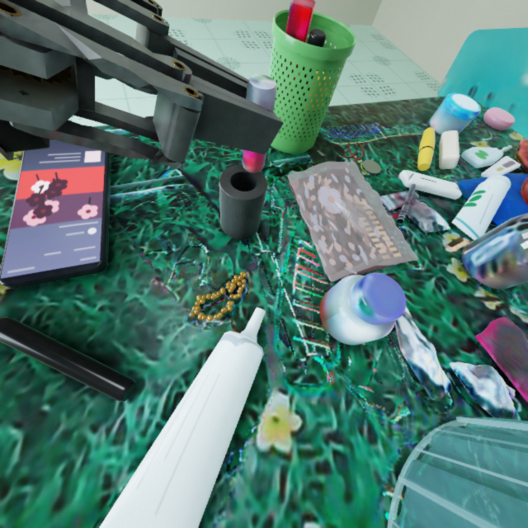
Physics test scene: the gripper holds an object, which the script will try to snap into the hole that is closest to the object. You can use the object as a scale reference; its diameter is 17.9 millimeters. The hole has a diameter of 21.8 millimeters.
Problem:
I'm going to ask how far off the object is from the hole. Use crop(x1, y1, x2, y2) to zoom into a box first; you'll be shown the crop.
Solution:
crop(170, 80, 310, 220)
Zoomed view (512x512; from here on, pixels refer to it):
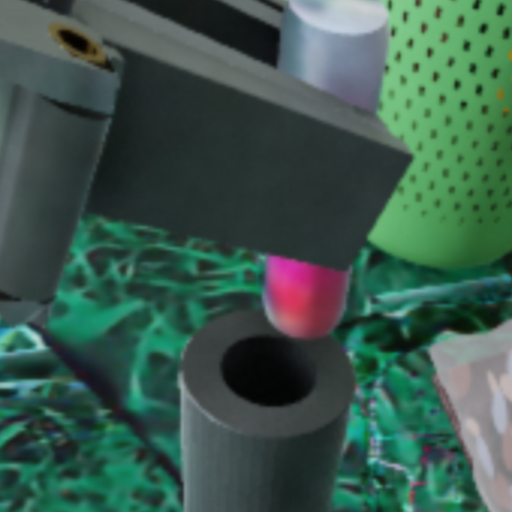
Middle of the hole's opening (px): [269, 370]
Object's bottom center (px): [302, 313]
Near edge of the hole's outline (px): [265, 406]
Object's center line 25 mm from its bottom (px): [315, 207]
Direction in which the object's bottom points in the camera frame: [-0.14, 0.46, 0.88]
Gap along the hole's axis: 0.83 cm
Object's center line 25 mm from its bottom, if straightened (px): [316, 207]
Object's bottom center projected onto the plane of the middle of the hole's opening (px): [299, 343]
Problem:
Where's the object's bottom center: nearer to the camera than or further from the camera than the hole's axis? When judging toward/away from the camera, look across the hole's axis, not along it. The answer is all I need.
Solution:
Further
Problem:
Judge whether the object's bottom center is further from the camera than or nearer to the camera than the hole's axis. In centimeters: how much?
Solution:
0.98 cm further
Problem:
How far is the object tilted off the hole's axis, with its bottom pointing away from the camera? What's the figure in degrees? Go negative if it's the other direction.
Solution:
0
